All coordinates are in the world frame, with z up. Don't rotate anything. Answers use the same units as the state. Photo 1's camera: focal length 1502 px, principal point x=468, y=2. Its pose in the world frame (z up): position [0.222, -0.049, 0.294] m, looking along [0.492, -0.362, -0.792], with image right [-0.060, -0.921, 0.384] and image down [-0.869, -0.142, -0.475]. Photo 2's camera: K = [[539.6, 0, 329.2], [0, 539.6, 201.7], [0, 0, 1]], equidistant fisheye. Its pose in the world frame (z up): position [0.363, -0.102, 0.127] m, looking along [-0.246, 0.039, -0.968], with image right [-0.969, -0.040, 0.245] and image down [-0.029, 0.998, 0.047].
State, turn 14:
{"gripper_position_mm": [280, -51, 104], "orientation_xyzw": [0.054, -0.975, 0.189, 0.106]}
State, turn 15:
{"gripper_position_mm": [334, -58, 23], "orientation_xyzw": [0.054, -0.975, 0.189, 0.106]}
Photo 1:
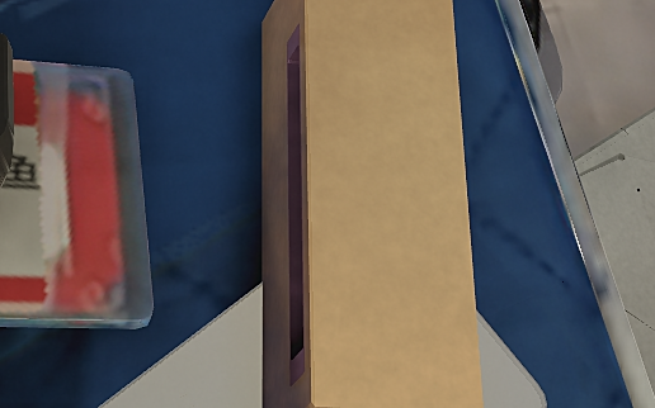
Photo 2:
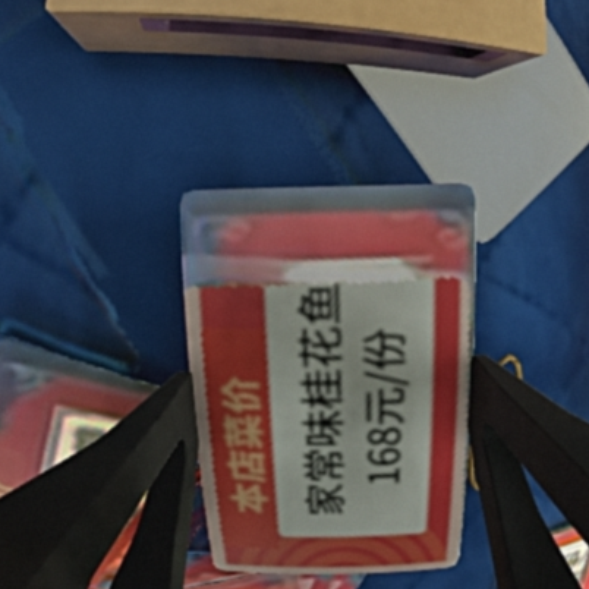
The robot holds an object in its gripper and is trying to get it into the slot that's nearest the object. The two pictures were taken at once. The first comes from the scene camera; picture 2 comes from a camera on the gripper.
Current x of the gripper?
334
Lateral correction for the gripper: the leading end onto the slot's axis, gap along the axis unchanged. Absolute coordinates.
[335, -58, 26]
